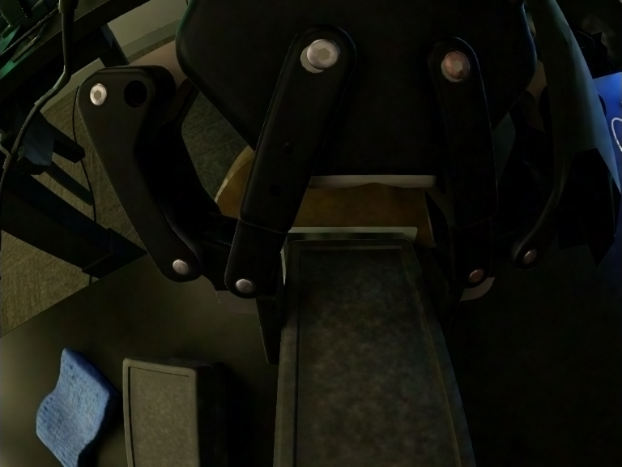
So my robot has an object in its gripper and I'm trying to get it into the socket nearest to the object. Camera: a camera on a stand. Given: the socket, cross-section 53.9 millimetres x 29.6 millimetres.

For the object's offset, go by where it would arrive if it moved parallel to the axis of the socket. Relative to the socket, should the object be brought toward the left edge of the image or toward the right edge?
It should be brought toward the left edge.
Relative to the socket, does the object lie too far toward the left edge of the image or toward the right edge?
It lies too far toward the right edge.
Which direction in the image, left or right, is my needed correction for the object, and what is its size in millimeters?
Left, 2 mm
